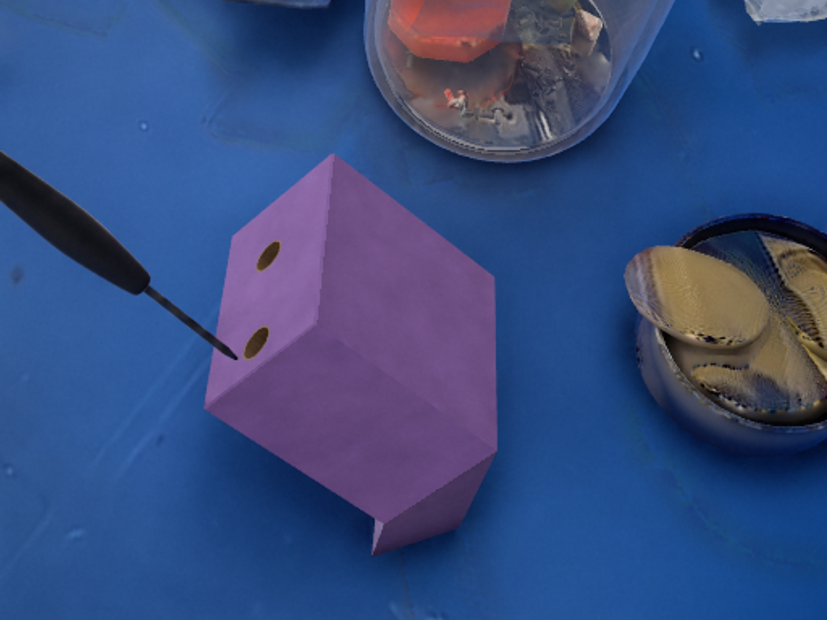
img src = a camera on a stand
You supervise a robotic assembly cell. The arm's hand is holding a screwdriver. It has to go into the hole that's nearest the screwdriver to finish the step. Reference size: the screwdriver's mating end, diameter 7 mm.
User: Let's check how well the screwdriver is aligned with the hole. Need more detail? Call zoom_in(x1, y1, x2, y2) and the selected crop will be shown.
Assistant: zoom_in(110, 260, 310, 460)
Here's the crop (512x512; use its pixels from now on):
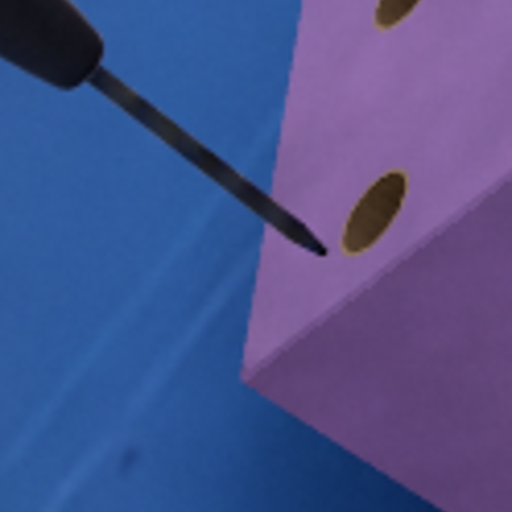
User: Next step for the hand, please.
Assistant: Tilt the screwdriver's rear end 4.0 deg down in the image and 2.3 deg closer to the camera, pivoting on its leading end. Move the screwdriver 0.50 cm up in the image and 0.54 cm farther from the camera. Then guide it straight in.
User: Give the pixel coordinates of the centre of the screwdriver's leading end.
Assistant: (325, 254)
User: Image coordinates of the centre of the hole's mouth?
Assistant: (374, 212)
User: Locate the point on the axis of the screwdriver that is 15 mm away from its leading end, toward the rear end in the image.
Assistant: (184, 144)
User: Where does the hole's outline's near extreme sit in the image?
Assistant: (390, 222)
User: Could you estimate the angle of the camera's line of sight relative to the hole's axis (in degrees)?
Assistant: 66.4
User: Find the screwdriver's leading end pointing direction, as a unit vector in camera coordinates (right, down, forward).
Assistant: [0.69, 0.59, 0.42]
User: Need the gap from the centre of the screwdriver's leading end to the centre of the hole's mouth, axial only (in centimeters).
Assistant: 0.38
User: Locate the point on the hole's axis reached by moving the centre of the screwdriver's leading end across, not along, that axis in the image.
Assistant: (339, 188)
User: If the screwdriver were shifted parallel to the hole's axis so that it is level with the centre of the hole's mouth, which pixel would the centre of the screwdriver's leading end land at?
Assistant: (362, 278)
